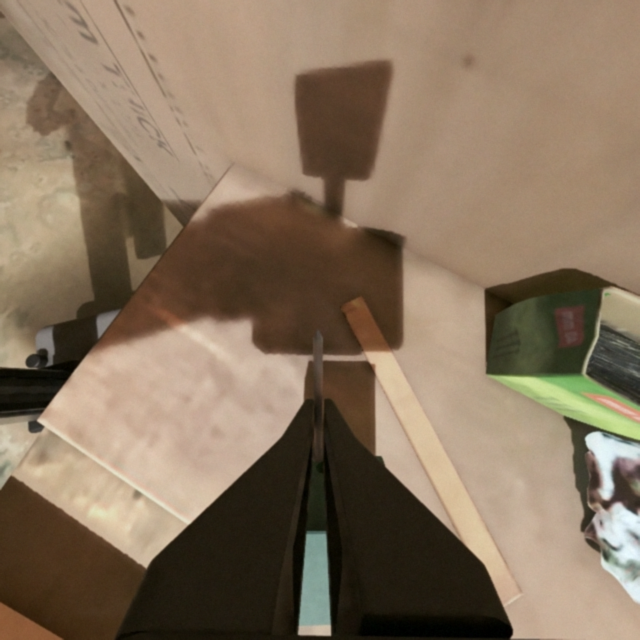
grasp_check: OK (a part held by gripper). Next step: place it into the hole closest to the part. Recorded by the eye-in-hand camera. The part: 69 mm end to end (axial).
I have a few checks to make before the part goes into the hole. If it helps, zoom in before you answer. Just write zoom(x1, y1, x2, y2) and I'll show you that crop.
zoom(250, 390, 400, 540)
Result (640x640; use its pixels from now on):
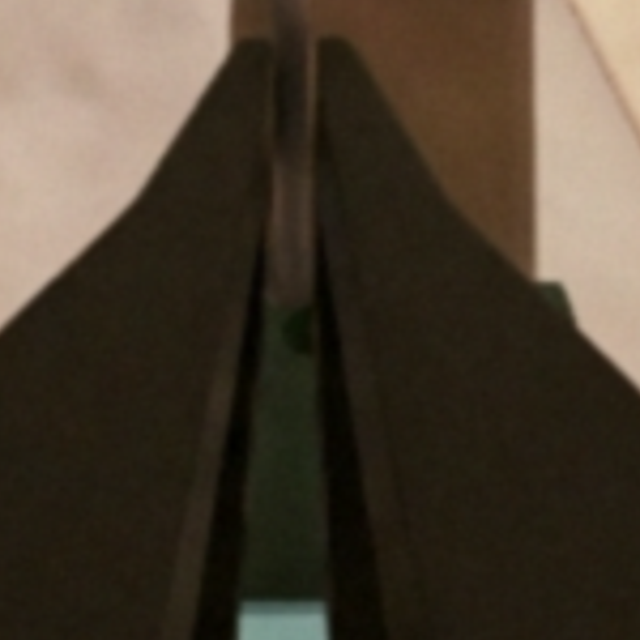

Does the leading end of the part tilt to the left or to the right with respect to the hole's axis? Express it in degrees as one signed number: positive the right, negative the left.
0

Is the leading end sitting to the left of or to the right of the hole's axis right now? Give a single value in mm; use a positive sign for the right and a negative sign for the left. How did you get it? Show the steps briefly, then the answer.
Leading end at (291, 277), hole at (314, 332)
Gap along the axis ≈ 11.5 mm
Pushed straight in, it lands at (289, 370)
Its miss has a component of 24.6 px to the left
Scale that way ≈ 9.03 px/mm
Offset = 24.6 / 9.03 = 2.7 mm
Answer: -2.7

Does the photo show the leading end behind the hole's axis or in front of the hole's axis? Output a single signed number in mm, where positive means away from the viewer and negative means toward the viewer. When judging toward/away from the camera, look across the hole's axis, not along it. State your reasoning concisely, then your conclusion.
Leading end at (291, 277), hole at (314, 332)
Gap along the axis ≈ 11.5 mm
Pushed straight in, it lands at (289, 370)
Its miss has a component of 38.3 px toward the viewer
Scale that way ≈ 6.76 px/mm
Offset = 38.3 / 6.76 = 5.7 mm
Answer: -5.7

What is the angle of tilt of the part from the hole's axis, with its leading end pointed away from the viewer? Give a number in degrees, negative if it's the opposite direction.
19

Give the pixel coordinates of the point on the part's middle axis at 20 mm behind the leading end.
(290, 156)

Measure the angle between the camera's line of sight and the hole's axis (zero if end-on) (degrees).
50 deg

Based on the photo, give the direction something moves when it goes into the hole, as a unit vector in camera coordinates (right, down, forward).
[-0.02, 0.98, 0.22]

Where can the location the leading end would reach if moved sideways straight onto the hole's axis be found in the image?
(317, 243)

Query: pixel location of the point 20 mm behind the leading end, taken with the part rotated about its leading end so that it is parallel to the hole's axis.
(294, 108)
